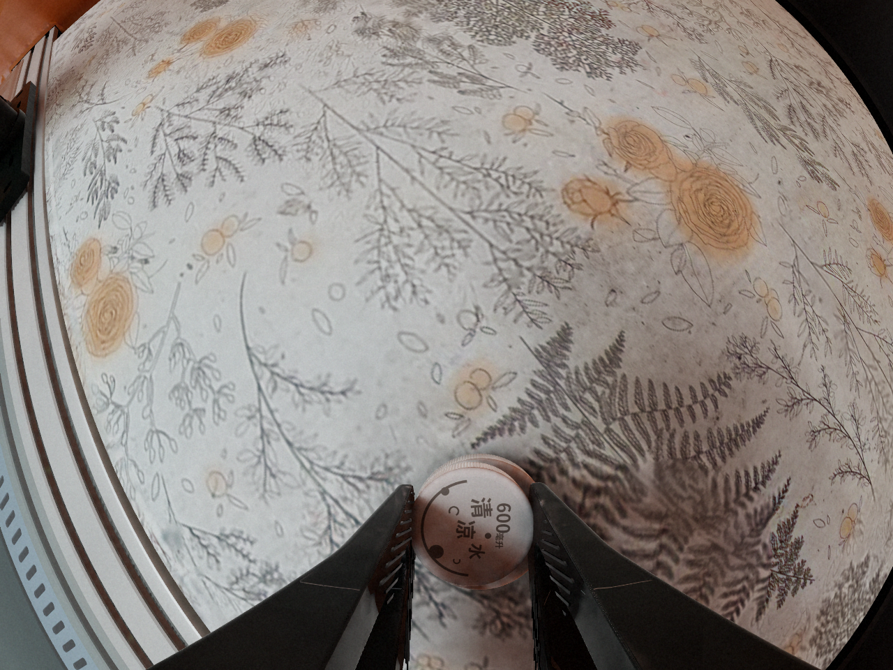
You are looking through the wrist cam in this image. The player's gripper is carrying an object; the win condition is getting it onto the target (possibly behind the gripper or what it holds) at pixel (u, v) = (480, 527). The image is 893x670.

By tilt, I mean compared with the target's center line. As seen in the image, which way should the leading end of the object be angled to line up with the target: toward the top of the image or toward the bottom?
top
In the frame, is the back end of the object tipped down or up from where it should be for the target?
up
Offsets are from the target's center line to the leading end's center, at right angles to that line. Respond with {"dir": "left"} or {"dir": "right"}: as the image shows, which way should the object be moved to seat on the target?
{"dir": "right"}
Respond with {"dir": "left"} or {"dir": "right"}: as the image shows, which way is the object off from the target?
{"dir": "left"}
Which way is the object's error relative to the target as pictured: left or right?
Left
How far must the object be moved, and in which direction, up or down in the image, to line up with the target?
4 mm down
